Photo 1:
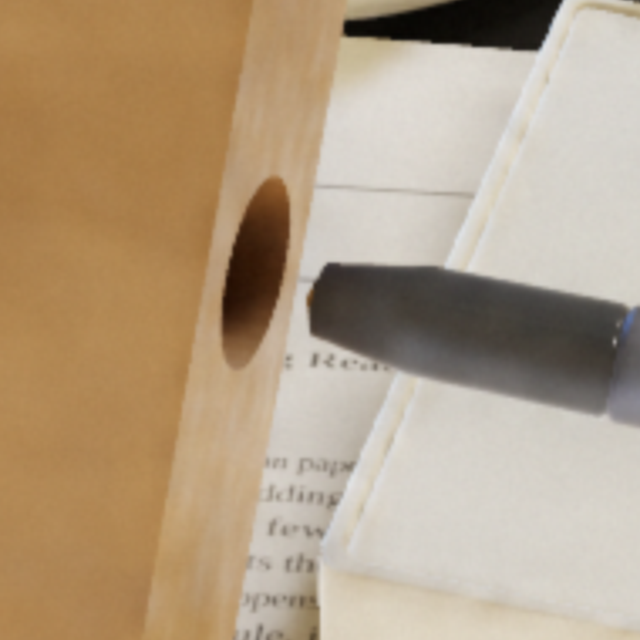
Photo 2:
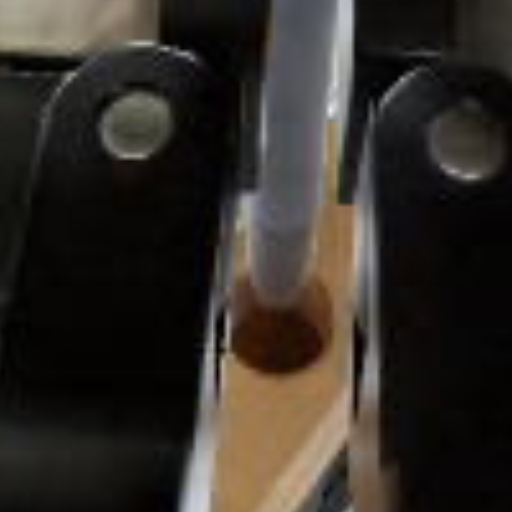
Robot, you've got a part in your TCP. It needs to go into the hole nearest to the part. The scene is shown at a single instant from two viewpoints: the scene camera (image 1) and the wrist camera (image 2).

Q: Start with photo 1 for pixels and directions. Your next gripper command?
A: It's lined up and straight, so slide it straight in.
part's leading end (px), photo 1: [306, 296]
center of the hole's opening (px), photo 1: [256, 273]
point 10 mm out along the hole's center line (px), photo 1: [404, 302]
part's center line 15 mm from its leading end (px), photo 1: [524, 342]
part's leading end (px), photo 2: [277, 291]
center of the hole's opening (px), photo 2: [278, 317]
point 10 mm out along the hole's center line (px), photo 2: [282, 278]
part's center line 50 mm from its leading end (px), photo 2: [293, 55]
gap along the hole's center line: 3.2 mm
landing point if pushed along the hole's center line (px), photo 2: [276, 303]
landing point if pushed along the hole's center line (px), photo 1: [259, 287]
